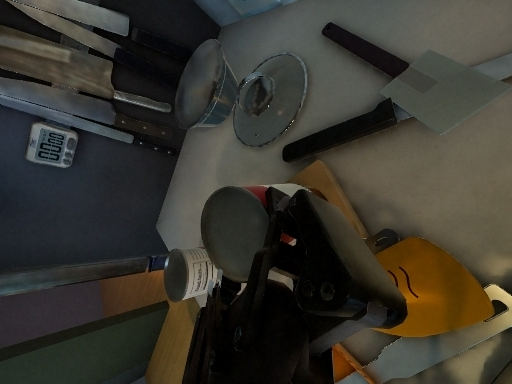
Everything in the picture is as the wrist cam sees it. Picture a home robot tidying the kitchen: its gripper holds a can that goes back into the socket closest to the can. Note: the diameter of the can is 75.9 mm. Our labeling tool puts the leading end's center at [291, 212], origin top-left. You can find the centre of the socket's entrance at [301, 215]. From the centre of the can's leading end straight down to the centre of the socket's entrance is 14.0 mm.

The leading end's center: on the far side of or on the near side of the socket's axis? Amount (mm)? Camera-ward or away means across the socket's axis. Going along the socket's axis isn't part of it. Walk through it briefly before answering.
Leading end at [291, 212], socket at [301, 215]
Gap along the axis ≈ 14.0 mm
Pushed straight in, it lands at [296, 213]
Its miss has a component of 5.2 px to the far side
Scale that way ≈ 0.68 px/mm
Offset = 5.2 / 0.68 = 7.6 mm
Final answer: Far side, 7.6 mm

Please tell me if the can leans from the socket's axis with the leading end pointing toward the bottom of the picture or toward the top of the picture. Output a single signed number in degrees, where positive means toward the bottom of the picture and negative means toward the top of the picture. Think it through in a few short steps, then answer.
Leading end at [291, 212]
50 mm back along its center line: [271, 219]
If it were straight, that would be at [266, 210]
The difference has a component of 9.1 px toward the bottom of the picture
At about 0.94 px/mm, that's 9.1 / 0.94 = 9.7 mm
Its back end leans asin(9.7 / 50) = 11° that way, so its leading end points toward the top of the picture
Final answer: -11

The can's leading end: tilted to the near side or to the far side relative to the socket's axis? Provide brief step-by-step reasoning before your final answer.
Leading end at [291, 212]
50 mm back along its center line: [271, 219]
If it were straight, that would be at [266, 210]
The difference has a component of 4.7 px to the near side
At about 0.74 px/mm, that's 4.7 / 0.74 = 6.4 mm
Its back end leans asin(6.4 / 50) = 7° that way, so its leading end points to the far side
Final answer: Far side
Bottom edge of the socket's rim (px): [300, 245]
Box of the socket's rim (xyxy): [277, 185, 331, 245]
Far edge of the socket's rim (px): [277, 213]
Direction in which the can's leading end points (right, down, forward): [0.57, -0.07, 0.82]
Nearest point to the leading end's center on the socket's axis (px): [296, 214]
